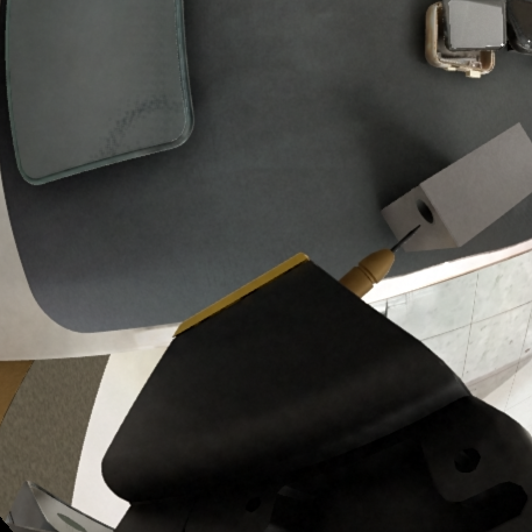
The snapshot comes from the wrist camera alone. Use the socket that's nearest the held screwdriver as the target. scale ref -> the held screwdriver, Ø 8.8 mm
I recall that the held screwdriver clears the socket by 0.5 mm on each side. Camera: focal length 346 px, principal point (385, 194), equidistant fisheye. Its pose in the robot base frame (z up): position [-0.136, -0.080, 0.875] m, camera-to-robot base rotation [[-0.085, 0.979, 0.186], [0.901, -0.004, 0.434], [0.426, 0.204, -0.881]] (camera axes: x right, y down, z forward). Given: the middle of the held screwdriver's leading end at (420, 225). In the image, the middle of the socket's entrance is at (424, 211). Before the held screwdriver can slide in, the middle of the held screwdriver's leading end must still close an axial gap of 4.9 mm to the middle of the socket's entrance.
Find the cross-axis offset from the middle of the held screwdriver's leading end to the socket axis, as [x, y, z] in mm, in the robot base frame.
[-1.2, -0.7, -3.8]
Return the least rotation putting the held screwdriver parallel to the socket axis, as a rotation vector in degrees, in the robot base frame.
[8, 4, -5]
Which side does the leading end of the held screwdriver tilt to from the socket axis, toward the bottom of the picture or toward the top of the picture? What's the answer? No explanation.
up
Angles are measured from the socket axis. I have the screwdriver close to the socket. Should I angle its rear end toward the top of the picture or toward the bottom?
Top
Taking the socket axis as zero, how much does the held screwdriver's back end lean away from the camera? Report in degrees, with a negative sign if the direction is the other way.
-5.1
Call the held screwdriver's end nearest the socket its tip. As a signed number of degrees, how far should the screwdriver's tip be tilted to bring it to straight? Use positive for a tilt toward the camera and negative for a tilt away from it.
+5.1°
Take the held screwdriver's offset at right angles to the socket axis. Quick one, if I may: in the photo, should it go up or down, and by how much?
Up, 3 mm
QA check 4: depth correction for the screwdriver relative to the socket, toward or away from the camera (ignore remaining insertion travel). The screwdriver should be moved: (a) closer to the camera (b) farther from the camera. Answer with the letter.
b
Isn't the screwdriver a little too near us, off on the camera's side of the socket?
Yes
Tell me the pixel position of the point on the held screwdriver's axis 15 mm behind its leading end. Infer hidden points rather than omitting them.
(387, 255)
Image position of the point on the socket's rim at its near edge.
(428, 208)
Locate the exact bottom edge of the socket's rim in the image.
(432, 223)
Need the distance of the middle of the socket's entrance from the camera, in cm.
11.7 cm
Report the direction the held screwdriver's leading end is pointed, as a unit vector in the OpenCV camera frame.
[0.71, -0.59, 0.38]
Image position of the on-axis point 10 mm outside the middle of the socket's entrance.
(400, 226)
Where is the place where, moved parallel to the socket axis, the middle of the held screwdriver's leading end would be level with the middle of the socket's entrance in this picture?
(431, 217)
